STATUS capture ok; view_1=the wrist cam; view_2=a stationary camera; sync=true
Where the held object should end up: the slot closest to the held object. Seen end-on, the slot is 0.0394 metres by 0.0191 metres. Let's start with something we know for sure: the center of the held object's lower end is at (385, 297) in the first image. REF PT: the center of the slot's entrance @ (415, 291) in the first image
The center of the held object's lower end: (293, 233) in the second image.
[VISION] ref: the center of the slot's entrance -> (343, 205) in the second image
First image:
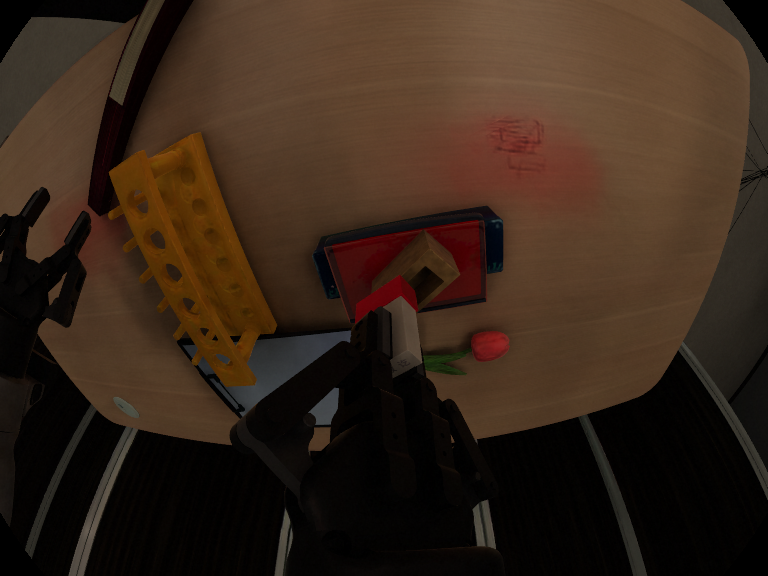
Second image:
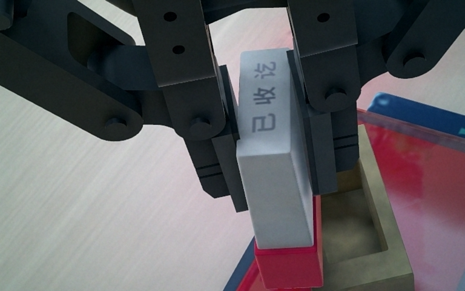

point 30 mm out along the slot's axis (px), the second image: (334, 150)

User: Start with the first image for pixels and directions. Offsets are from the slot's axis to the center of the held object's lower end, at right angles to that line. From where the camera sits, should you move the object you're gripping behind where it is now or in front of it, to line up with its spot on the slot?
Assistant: Behind

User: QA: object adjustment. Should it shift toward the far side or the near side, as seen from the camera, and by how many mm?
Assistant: Far side, 4.7 mm
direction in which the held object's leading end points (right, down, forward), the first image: [-0.02, -0.57, 0.82]
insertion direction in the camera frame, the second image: [0.19, 0.60, 0.78]
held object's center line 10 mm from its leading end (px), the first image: (385, 306)
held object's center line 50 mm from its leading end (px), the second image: (271, 134)

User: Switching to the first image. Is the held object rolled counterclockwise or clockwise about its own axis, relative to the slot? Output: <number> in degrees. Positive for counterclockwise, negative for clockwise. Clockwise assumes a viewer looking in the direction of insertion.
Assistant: -11

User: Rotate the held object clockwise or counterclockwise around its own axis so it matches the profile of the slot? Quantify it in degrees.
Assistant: counterclockwise, 11 deg
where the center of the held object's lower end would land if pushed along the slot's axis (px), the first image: (385, 289)
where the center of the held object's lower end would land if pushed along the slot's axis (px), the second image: (297, 249)
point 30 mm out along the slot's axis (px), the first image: (419, 318)
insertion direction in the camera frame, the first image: [-0.01, -0.55, 0.84]
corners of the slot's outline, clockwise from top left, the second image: (302, 164), (358, 151), (389, 250), (328, 264)
